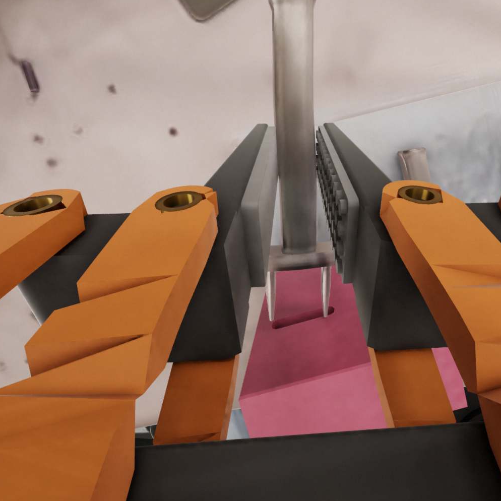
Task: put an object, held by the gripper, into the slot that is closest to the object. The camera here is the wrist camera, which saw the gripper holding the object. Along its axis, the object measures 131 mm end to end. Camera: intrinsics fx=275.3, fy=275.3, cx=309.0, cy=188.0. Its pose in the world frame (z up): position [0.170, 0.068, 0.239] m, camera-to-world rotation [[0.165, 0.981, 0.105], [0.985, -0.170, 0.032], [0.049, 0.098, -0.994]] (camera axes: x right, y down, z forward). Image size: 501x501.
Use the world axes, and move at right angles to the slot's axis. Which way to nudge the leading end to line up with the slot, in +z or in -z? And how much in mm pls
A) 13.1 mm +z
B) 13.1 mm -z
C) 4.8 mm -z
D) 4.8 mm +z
C

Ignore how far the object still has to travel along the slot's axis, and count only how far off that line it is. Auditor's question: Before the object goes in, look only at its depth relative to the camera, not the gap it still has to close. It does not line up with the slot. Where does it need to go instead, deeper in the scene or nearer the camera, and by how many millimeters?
Deeper in the scene, 4.6 mm

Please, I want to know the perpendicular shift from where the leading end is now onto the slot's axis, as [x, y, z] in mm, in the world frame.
[-0.1, 1.5, -4.8]

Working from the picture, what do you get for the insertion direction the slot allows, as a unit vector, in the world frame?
[1.00, 0.08, 0.00]

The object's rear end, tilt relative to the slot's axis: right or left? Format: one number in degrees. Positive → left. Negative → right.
-12

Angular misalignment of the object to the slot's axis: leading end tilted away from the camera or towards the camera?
away

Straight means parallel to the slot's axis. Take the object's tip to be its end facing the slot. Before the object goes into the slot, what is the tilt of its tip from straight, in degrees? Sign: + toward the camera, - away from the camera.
-7°

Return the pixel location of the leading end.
(298, 318)

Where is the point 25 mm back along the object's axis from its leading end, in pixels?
(296, 267)

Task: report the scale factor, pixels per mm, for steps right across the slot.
2.1

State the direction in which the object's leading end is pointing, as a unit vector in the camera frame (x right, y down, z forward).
[0.02, 0.98, 0.20]

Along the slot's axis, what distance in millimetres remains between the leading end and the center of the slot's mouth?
3.0 mm

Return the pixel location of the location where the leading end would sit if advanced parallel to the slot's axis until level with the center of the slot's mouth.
(300, 324)

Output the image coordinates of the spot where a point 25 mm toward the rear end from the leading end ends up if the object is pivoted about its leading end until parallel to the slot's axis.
(284, 266)

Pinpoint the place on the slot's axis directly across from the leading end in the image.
(301, 311)
